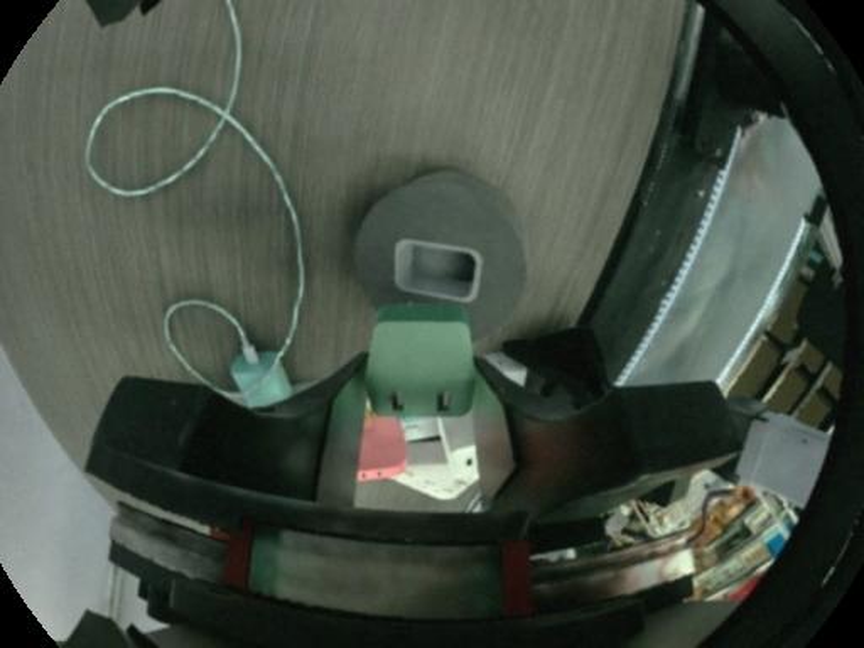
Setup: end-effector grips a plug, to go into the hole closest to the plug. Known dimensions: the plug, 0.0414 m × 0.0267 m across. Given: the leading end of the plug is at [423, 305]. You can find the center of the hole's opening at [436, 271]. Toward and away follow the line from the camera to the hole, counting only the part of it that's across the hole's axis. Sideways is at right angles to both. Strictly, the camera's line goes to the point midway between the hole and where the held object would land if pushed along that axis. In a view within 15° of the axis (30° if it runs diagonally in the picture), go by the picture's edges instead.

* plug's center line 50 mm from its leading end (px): [420, 379]
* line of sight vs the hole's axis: 27 deg
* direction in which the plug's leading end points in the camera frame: [0.00, -0.64, 0.77]
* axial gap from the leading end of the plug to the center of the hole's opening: 23.4 mm
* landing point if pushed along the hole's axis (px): [434, 285]
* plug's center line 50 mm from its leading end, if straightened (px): [388, 364]

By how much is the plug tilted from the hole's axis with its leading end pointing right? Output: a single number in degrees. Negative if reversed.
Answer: -17

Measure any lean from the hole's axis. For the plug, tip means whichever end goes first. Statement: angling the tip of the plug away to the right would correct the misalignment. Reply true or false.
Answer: true

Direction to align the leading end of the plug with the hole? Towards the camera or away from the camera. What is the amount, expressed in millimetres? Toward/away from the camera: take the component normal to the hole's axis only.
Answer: towards, 8.6 mm

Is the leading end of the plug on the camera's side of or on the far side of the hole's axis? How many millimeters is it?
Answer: far side, 8.6 mm
